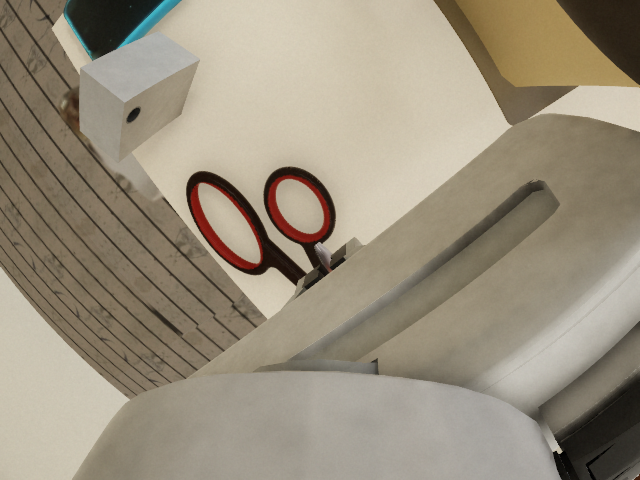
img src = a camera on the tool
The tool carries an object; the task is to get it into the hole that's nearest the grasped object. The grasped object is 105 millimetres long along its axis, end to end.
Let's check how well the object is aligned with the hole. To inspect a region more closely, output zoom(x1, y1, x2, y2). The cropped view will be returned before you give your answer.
zoom(90, 60, 420, 390)
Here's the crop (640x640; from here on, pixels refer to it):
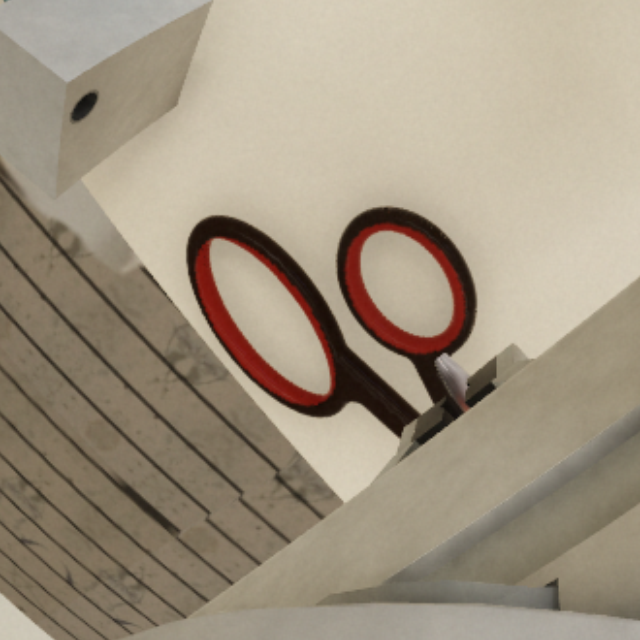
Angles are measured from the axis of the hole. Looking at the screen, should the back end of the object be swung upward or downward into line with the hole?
upward
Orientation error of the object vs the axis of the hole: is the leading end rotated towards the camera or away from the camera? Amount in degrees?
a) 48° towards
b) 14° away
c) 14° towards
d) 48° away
b
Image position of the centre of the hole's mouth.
(84, 106)
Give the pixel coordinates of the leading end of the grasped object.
(439, 357)
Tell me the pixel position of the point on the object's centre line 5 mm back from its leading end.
(451, 372)
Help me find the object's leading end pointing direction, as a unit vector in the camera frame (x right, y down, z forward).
[-0.62, -0.78, 0.06]
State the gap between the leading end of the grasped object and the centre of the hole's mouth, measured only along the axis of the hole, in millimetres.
116.0 mm
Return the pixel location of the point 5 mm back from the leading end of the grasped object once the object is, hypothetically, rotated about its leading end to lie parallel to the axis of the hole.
(454, 368)
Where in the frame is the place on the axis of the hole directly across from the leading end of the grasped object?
(426, 369)
